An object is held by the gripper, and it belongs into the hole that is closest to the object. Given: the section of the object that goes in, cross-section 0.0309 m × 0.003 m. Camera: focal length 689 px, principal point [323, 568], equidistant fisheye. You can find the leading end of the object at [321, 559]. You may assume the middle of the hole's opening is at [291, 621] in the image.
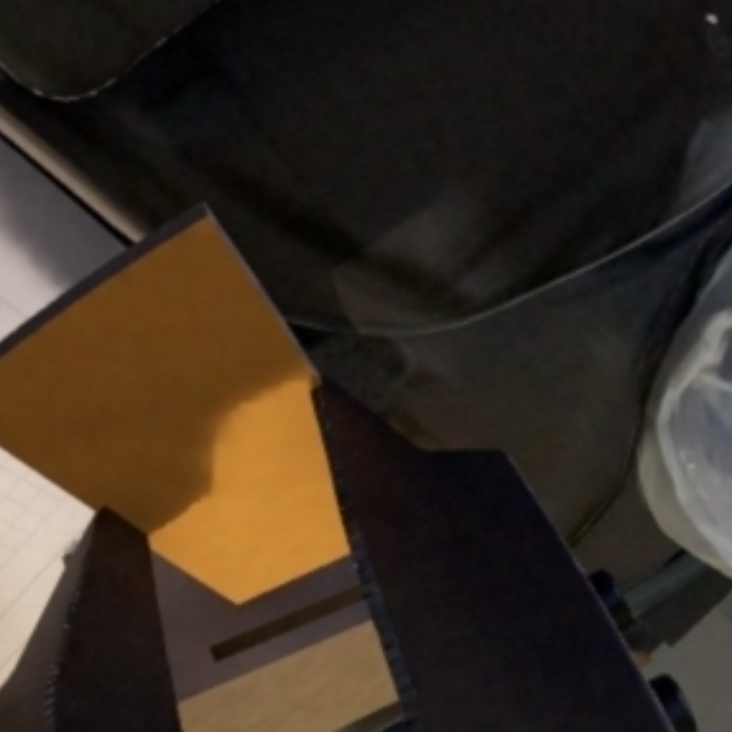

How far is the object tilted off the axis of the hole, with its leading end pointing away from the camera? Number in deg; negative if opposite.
15

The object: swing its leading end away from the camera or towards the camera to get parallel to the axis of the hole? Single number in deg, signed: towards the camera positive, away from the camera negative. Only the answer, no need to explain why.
15

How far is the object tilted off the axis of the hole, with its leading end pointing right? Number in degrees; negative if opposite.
22

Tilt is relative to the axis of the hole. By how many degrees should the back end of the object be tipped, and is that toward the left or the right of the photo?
22°, toward the right.

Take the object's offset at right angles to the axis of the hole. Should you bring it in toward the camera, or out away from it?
Out away from it

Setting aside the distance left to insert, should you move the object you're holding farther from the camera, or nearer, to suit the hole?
Farther

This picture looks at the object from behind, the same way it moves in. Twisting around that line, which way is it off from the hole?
Clockwise.

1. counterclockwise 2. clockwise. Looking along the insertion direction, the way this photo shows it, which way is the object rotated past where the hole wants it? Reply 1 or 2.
2
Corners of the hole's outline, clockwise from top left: [207, 647], [363, 582], [372, 595], [215, 662]
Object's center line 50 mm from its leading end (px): [132, 371]
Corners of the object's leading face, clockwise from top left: [237, 591], [404, 510], [410, 525], [241, 607]
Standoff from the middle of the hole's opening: 18.5 mm
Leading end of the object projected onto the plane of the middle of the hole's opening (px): [323, 628]
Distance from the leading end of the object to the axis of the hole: 5.9 mm
